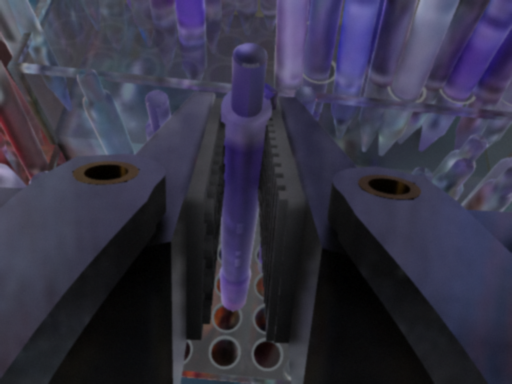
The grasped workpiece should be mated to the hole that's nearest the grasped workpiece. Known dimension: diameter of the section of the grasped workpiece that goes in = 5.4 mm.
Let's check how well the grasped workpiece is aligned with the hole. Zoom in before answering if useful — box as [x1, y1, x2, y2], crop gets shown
[190, 250, 290, 350]
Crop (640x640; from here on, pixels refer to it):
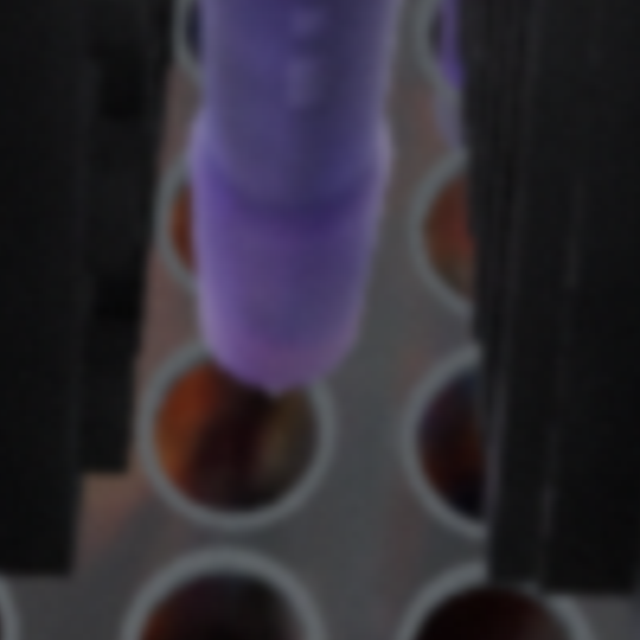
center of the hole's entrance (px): (236, 427)
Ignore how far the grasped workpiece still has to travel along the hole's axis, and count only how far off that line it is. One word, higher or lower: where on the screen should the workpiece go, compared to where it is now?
lower
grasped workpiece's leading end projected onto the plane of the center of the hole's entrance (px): (274, 395)
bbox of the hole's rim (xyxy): [152, 344, 319, 512]
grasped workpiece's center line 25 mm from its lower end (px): (282, 263)
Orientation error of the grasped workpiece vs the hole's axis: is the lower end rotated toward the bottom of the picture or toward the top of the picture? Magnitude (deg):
2° down
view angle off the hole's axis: 14°
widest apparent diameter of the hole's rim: 169 px
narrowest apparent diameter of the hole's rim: 165 px
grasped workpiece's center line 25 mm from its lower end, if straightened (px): (280, 278)
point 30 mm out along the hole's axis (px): (238, 305)
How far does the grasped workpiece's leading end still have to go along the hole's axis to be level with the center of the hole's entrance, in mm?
Unclear from nearly end-on: probably 0 to 13 mm. A side view would settle it.
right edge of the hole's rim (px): (320, 428)
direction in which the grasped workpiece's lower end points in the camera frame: [-0.06, 0.52, 0.85]
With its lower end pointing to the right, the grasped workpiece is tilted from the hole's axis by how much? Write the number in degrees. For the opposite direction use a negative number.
0
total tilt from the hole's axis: 2°
